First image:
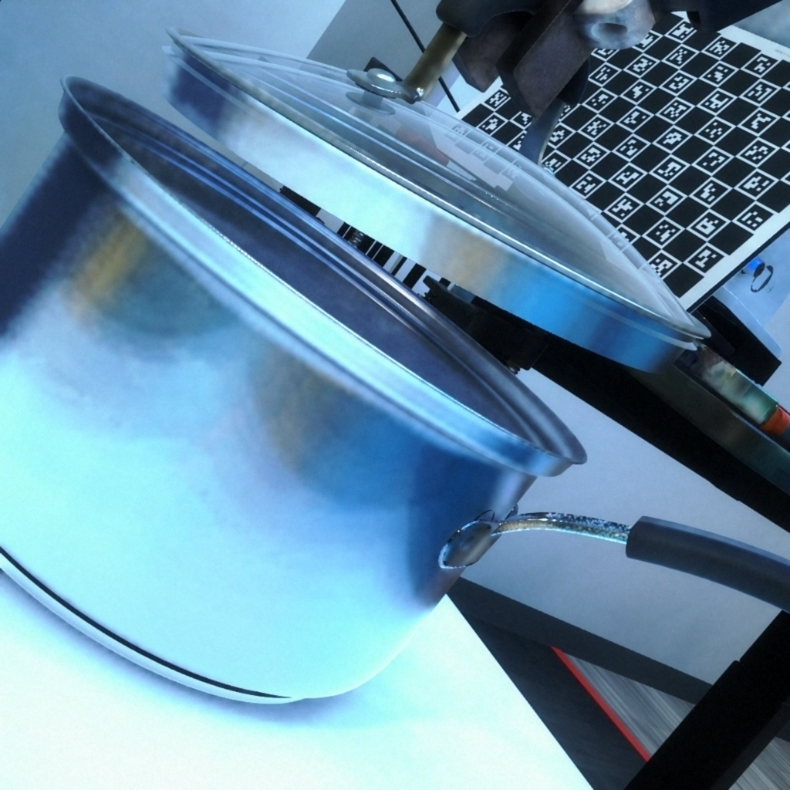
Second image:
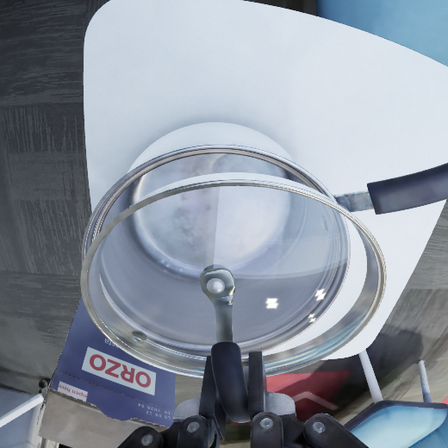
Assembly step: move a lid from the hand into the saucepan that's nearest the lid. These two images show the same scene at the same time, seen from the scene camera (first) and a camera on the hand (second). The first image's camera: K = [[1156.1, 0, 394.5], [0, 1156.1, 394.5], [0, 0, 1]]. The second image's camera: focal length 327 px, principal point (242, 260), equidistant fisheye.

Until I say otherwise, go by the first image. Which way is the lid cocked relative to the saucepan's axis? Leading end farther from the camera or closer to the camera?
farther

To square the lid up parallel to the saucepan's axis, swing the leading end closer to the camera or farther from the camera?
closer

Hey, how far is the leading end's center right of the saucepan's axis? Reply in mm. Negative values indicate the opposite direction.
12

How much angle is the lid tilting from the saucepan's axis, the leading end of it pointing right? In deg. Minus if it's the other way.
7
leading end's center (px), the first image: (418, 227)
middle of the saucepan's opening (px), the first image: (337, 267)
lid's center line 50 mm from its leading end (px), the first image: (507, 64)
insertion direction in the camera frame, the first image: [-0.59, 0.79, 0.17]
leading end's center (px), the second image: (234, 294)
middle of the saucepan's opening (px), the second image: (217, 279)
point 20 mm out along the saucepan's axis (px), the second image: (218, 301)
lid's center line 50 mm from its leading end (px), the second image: (236, 374)
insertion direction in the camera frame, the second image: [-0.09, -0.61, 0.79]
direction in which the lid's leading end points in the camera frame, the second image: [-0.04, -0.71, 0.71]
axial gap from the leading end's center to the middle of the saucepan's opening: 23 mm
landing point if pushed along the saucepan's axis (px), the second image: (231, 269)
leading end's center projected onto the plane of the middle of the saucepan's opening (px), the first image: (370, 292)
